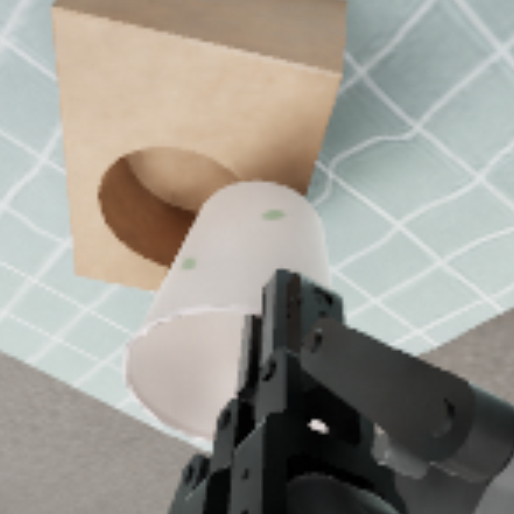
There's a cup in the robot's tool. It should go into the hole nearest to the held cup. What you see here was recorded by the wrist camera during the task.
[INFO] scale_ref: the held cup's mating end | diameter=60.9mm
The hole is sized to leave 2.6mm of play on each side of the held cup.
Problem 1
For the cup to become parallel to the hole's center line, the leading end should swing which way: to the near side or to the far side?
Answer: Near side
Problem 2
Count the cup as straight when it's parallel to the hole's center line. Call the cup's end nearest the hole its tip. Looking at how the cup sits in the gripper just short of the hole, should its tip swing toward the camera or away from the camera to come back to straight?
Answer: Its tip should swing 4° toward the camera.
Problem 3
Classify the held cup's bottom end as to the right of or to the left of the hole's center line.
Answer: Right
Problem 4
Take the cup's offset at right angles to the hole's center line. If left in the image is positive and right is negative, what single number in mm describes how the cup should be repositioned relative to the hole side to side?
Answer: +33.5 mm
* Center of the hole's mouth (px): [179, 215]
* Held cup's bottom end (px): [260, 231]
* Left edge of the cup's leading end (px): [199, 216]
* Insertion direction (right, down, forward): [0.11, -0.75, 0.65]
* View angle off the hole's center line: 44°
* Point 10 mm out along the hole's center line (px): [173, 231]
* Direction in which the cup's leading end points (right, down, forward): [0.09, -0.71, 0.70]
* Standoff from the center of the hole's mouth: 1.8 mm
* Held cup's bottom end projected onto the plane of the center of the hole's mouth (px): [260, 228]
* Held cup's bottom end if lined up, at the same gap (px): [178, 218]
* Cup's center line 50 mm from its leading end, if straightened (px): [242, 328]
